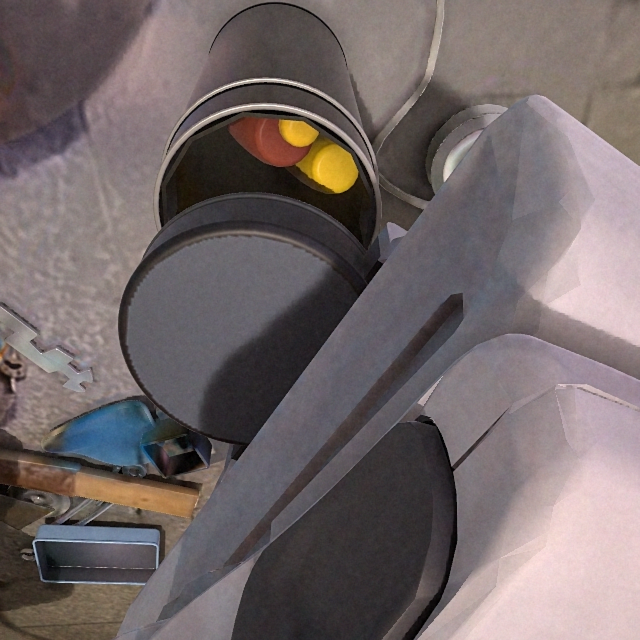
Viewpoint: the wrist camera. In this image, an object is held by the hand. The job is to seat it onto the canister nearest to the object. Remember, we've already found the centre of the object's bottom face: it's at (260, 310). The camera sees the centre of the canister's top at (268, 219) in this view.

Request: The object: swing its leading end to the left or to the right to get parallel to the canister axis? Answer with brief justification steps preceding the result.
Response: Leading end at (260, 310)
20 mm back along its center line: (252, 343)
If it were straight, that would be at (257, 349)
The difference has a component of 5.9 px to the left
At about 3.27 px/mm, that's 5.9 / 3.27 = 1.8 mm
Its rear end leans asin(1.8 / 20) = 5° that way, so its leading end points to the right
So: left
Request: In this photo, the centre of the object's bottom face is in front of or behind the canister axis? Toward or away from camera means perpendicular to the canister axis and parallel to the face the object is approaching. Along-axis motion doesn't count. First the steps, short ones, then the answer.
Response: Leading end at (260, 310), canister at (268, 219)
Gap along the axis ≈ 26.6 mm
Pushed straight on, it lands at (262, 268)
Its miss has a component of 49.3 px away from the viewer
Scale that way ≈ 2.41 px/mm
Offset = 49.3 / 2.41 = 20.5 mm
So: behind
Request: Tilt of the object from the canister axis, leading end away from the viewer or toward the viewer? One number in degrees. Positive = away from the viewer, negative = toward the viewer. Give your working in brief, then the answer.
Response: If it were straight, the object would be seen about 37° from end-on
It's seen about 31° from end-on
Its rear end leans 37 - 31 = 6° toward the viewer, so its leading end points away from the viewer
So: 6
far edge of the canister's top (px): (263, 310)
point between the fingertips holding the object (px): (322, 348)
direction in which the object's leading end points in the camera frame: [0.04, -0.52, 0.85]
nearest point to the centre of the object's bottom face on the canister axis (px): (266, 259)
